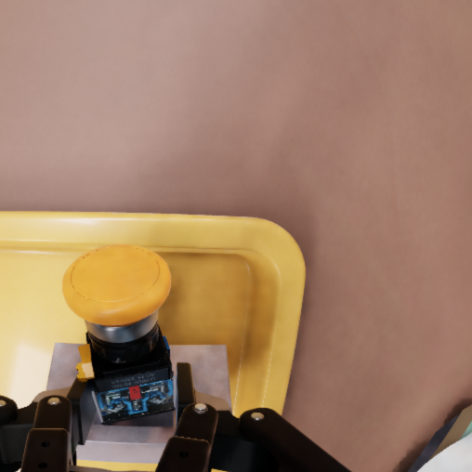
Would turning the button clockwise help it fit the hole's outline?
Yes.
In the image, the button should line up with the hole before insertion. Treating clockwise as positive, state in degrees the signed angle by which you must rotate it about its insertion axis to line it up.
+14°
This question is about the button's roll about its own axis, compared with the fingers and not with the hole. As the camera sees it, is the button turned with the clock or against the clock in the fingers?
against
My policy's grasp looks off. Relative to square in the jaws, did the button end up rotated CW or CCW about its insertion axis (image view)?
CCW
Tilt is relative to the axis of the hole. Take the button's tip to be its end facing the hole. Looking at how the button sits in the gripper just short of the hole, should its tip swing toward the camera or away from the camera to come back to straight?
Its tip should swing 11° away from the camera.
